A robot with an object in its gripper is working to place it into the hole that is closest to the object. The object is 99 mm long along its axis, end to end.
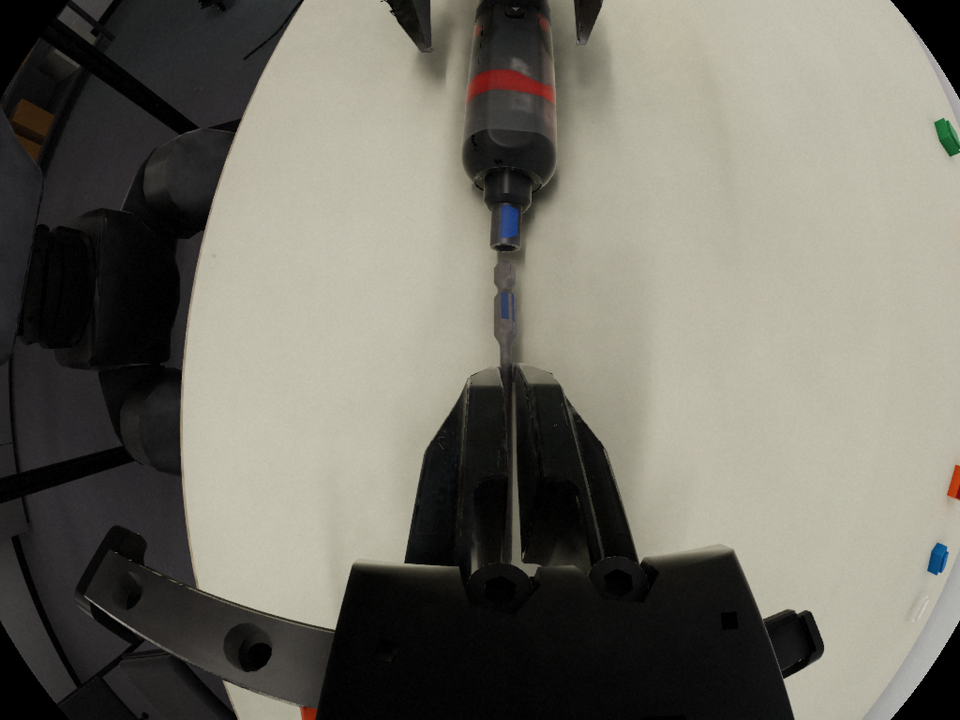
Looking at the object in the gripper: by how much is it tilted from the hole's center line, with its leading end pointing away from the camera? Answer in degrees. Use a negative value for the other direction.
+22.2
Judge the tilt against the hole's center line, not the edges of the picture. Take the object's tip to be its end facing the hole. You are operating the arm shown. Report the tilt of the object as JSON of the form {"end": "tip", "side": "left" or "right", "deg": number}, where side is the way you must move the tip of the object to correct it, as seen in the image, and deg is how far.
{"end": "tip", "side": "right", "deg": 3.2}
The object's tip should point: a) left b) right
b
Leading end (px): (504, 265)
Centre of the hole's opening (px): (505, 248)
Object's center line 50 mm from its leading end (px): (506, 417)
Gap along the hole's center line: 6.3 mm
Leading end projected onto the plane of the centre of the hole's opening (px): (505, 247)
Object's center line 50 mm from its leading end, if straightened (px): (496, 418)
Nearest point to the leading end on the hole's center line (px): (504, 266)
